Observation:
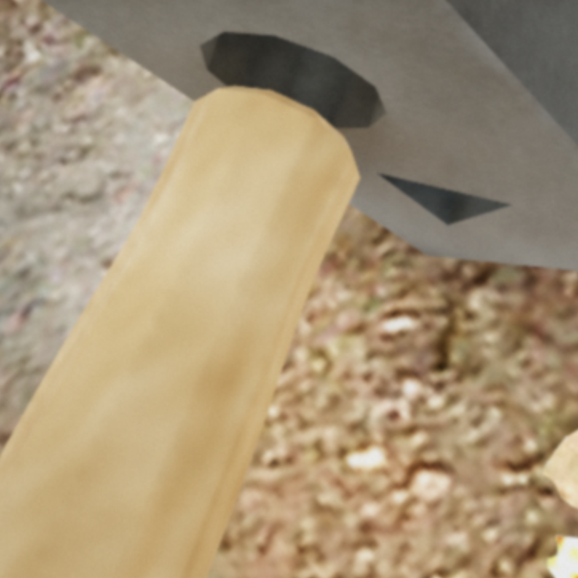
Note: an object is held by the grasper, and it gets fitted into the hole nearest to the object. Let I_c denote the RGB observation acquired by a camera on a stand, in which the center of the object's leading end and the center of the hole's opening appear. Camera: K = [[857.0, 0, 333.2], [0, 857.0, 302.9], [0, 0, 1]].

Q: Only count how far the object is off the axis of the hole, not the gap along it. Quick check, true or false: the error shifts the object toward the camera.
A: False
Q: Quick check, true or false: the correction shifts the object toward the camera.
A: True
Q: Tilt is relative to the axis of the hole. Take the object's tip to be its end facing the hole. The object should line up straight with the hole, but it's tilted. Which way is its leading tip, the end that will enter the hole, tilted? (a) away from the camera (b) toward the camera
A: a
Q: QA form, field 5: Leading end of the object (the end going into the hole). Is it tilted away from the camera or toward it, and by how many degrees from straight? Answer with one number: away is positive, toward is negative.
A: 7°
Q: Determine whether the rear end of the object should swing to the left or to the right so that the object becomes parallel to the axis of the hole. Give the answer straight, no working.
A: Right
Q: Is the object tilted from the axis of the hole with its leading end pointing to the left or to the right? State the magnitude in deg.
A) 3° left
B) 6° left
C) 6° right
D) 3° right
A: C
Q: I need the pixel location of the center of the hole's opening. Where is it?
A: (292, 84)
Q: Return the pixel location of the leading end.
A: (282, 133)
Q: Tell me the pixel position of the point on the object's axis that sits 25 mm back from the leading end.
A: (227, 251)
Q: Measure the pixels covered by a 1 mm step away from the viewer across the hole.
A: 2.1
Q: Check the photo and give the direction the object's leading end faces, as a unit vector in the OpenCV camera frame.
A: [0.36, -0.88, 0.29]
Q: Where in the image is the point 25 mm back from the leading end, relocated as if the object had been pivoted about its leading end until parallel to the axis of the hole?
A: (239, 260)
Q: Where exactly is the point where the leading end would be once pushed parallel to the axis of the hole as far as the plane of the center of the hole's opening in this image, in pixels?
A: (294, 96)
